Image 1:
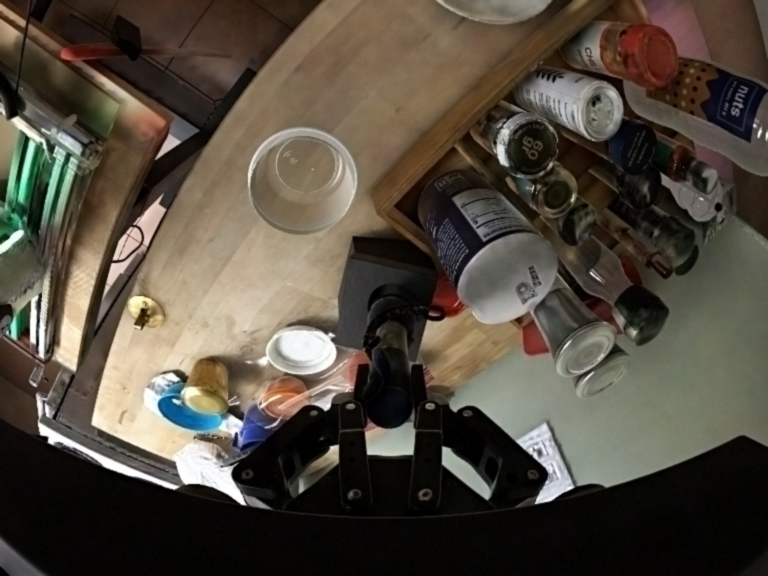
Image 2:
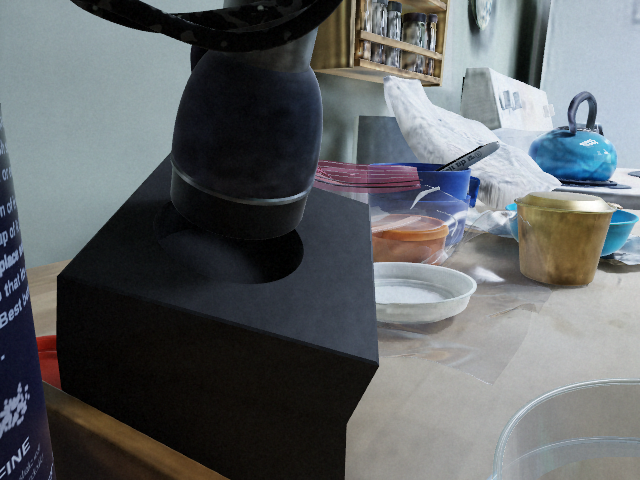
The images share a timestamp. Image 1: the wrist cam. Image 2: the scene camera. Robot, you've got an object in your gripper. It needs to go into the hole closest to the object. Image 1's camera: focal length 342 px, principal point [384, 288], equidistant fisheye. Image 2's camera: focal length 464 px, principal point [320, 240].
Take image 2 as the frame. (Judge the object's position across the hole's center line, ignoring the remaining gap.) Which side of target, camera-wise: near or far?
Far.
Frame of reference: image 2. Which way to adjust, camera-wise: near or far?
Near.
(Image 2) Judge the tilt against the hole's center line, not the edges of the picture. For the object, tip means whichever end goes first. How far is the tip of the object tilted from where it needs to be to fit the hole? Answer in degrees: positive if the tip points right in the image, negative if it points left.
+3.7°
